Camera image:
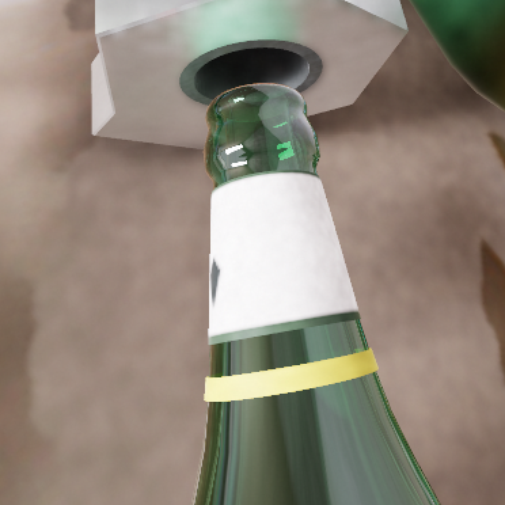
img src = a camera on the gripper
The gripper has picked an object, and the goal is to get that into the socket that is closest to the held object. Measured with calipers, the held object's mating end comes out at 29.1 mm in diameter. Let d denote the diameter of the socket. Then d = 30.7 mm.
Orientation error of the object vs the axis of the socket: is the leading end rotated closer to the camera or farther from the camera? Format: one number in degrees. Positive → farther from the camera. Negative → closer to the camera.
1

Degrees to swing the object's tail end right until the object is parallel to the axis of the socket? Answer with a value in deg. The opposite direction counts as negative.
1

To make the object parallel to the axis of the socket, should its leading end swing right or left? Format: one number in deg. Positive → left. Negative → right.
1

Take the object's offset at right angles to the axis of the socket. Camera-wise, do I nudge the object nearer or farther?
nearer

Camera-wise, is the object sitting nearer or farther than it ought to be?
farther

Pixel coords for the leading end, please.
x=255, y=104

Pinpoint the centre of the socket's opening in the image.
x=252, y=78

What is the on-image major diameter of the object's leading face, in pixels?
98 px

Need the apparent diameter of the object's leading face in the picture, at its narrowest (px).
42 px

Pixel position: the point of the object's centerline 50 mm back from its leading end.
x=282, y=303

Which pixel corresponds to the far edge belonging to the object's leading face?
x=258, y=123

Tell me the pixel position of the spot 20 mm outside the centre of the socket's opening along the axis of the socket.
x=262, y=148

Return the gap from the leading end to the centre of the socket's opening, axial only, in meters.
0.0065 m

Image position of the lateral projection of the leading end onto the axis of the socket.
x=255, y=100

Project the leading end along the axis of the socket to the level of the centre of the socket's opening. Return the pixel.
x=252, y=82

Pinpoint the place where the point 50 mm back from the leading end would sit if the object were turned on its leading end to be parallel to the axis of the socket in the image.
x=284, y=303
